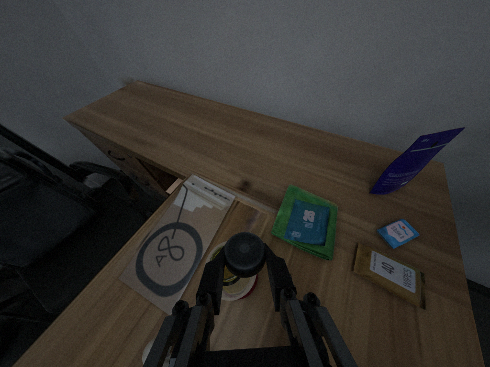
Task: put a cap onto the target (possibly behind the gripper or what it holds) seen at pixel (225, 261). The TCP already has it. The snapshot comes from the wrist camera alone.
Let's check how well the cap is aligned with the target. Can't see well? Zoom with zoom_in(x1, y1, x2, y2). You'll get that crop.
zoom_in(180, 210, 290, 320)
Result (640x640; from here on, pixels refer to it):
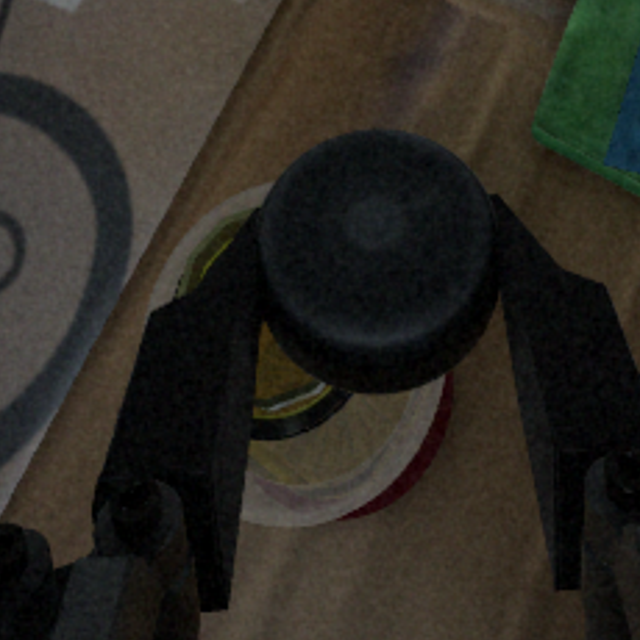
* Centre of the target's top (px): (267, 299)

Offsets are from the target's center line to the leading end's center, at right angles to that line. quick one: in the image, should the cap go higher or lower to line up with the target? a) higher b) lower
b
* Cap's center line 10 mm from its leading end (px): (375, 233)
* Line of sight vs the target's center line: 11 deg
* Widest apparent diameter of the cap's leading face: 244 px
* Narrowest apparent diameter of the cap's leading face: 234 px
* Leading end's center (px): (378, 266)
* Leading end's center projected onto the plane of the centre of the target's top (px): (381, 287)

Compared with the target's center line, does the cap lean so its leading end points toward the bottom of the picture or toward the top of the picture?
Down

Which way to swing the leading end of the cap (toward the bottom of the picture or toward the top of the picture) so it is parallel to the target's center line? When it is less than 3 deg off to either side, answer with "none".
Up
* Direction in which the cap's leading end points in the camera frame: [0.04, 0.80, 0.59]
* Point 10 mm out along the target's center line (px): (260, 291)
